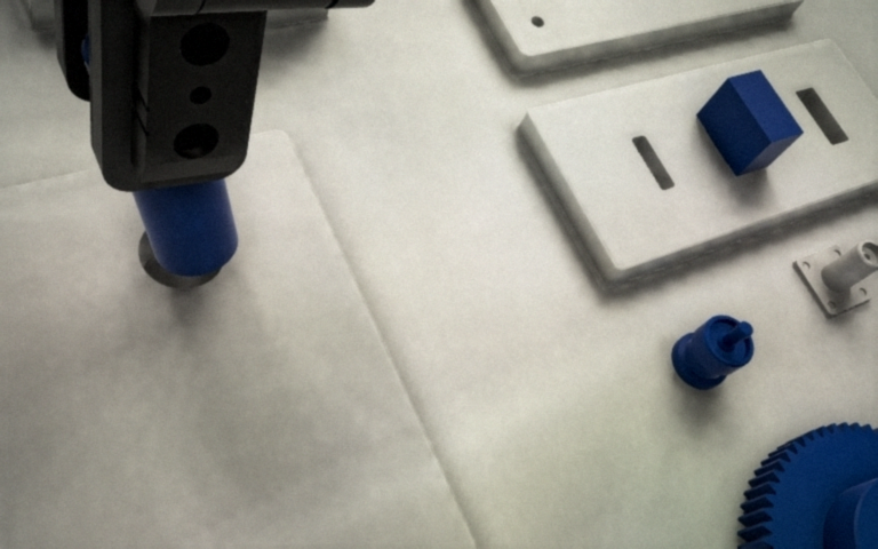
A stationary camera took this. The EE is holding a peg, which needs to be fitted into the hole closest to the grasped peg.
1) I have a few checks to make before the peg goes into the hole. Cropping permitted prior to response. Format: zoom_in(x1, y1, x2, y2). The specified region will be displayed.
zoom_in(110, 120, 310, 320)
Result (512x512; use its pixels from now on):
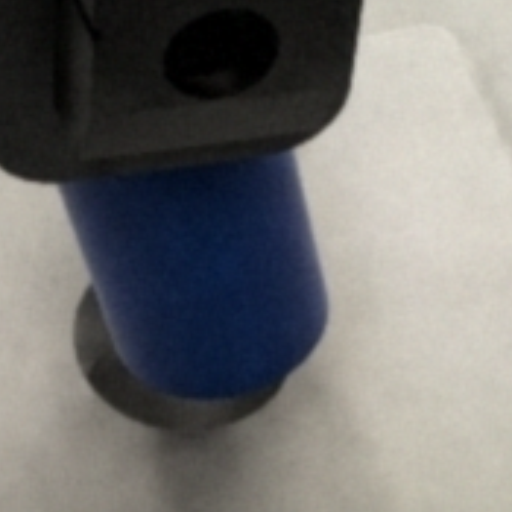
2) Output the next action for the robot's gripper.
Swing the peg's back end 13° to the right and 10° nearer to the camera, pivoting on its bottom. Shift the peg 0.0026 m to the left and 0.0024 m further from the camera. Then guide it straight in.
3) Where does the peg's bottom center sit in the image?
[222, 318]
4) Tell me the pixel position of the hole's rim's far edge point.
[193, 241]
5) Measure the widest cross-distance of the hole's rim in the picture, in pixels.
223 px
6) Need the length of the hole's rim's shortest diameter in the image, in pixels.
187 px
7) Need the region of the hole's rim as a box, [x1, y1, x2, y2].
[74, 242, 296, 430]
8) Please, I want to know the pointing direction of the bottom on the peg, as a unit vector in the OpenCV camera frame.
[-0.04, 0.60, 0.80]
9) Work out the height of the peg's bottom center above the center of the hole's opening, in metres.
0.0073 m
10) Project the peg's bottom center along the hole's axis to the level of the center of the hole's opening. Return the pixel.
[219, 363]
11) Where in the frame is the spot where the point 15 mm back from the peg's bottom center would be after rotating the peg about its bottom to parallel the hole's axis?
[230, 216]
